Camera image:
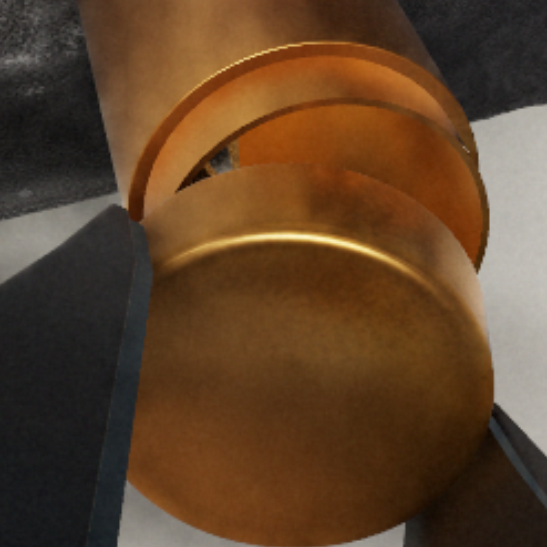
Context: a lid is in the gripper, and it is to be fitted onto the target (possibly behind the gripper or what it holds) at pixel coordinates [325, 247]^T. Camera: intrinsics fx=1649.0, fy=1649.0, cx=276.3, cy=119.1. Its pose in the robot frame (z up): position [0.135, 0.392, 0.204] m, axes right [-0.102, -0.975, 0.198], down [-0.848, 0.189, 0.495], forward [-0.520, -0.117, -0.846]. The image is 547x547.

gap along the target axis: 5.4 mm

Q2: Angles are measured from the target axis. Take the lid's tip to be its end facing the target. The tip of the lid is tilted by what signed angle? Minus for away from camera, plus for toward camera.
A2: -5°

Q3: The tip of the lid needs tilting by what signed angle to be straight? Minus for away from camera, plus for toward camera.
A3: +5°
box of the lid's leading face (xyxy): [100, 161, 484, 473]
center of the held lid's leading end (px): (292, 326)

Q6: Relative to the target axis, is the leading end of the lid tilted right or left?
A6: right

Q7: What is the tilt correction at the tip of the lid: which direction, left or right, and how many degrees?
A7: Left, 12°

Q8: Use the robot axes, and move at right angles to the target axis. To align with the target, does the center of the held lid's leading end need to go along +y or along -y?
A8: -y

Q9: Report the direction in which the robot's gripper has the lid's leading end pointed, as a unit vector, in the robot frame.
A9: [-0.04, -0.23, -0.97]

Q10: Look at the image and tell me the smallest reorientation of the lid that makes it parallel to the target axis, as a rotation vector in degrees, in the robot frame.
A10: [13, -2, 0]
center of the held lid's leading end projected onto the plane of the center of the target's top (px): (279, 290)

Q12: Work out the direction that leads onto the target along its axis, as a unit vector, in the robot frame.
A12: [0.00, 0.00, -1.00]

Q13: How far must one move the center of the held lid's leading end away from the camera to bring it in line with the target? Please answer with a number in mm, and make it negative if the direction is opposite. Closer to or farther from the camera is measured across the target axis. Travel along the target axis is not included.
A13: -2.7

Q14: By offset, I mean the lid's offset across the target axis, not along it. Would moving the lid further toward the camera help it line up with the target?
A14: Yes
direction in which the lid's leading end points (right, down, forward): [0.03, -0.49, 0.87]
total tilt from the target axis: 13°
